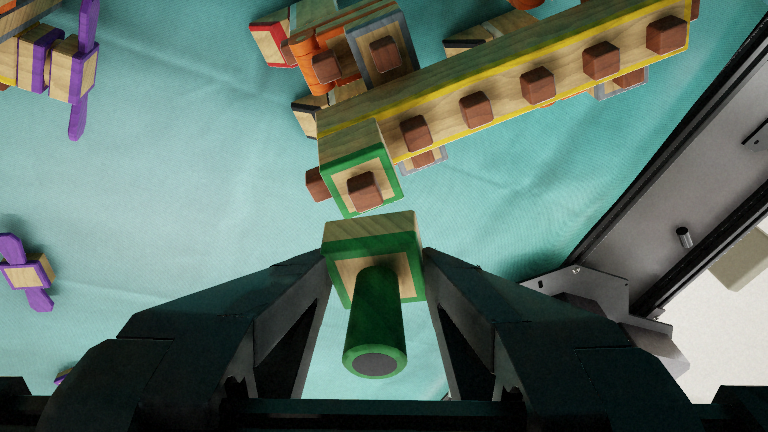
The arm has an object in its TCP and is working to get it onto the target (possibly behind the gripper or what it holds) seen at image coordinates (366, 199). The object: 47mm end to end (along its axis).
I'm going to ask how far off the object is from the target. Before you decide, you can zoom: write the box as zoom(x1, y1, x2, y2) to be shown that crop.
zoom(250, 50, 580, 380)
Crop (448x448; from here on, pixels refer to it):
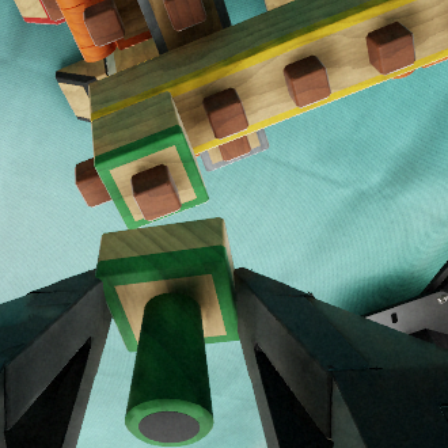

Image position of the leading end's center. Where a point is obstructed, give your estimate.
(174, 265)

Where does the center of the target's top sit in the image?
(158, 203)

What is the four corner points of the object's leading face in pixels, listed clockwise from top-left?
(100, 230), (223, 213), (240, 296), (131, 309)

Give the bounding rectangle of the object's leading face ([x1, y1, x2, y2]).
[100, 213, 240, 309]

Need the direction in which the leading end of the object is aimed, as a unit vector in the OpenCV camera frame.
[0.01, -0.68, 0.73]

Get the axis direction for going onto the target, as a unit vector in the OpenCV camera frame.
[-0.15, -0.60, 0.78]

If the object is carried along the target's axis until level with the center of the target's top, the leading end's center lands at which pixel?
(155, 178)

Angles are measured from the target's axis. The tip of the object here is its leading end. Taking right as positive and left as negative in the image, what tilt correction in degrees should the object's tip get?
-10°

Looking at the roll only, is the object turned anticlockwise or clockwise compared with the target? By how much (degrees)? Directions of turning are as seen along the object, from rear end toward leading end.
Clockwise, 8°

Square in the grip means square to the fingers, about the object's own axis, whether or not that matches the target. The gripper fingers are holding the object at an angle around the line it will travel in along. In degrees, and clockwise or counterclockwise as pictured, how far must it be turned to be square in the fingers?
12 degrees, clockwise

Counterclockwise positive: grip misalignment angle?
+12°

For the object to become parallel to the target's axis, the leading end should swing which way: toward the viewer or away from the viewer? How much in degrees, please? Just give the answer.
Away, 4°

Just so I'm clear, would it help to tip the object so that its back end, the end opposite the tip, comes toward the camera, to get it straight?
Yes

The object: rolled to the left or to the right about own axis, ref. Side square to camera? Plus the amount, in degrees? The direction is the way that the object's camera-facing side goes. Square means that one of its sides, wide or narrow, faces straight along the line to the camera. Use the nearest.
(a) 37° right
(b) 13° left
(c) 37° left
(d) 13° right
b

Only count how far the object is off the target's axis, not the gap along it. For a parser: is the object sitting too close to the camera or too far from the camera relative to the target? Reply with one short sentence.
It is too close to the camera.

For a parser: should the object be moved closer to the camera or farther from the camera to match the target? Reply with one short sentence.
It should be moved farther from the camera.

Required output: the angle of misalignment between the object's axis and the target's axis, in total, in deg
11°
